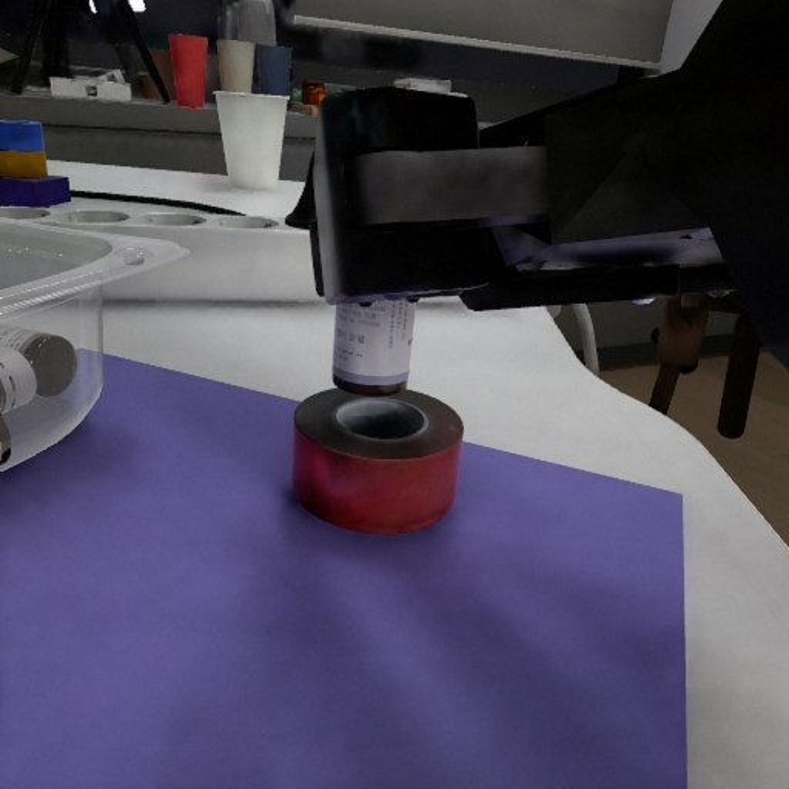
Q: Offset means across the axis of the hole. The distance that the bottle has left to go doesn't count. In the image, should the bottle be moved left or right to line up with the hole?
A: Right

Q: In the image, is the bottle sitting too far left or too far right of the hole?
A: Left

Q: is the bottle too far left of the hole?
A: yes

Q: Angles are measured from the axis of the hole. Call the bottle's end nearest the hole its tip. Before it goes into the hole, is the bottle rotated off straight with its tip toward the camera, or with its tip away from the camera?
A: It's rotated with its tip toward the camera.

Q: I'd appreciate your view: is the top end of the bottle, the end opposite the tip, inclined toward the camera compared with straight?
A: No

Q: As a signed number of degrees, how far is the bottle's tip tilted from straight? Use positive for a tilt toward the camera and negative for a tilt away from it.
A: +3.5°

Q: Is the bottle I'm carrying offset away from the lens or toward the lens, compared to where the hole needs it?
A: It's offset away from the lens.
